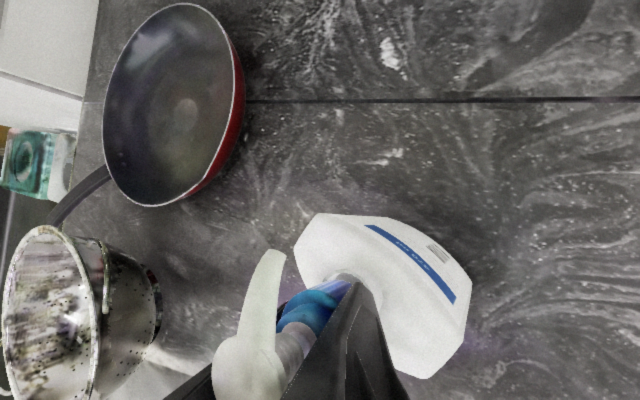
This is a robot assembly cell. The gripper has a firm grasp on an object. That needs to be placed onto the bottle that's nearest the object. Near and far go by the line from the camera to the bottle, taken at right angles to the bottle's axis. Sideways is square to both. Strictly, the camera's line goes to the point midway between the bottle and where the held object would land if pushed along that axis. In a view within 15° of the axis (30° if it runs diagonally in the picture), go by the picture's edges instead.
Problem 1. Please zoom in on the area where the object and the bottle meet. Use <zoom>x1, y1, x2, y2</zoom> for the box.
<zoom>170, 170, 400, 400</zoom>
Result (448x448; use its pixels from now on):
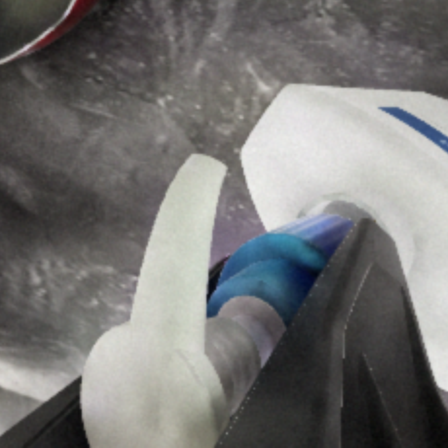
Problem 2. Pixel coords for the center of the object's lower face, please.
(329, 284)
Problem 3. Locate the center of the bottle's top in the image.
(339, 253)
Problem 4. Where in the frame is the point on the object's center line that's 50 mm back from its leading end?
(181, 384)
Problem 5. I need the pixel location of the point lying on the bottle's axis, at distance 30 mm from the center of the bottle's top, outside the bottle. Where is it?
(273, 289)
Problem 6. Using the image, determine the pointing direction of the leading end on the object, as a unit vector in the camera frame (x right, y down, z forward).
[0.46, 0.06, 0.88]
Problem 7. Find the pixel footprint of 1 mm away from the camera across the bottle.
4.0
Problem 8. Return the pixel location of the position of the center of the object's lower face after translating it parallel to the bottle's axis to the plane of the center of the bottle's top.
(342, 275)
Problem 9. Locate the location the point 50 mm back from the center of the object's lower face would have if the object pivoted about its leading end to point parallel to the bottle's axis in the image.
(179, 381)
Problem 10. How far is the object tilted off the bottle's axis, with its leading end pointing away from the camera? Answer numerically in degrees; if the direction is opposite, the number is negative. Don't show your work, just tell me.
0
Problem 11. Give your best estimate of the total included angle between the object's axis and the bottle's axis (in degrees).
1°
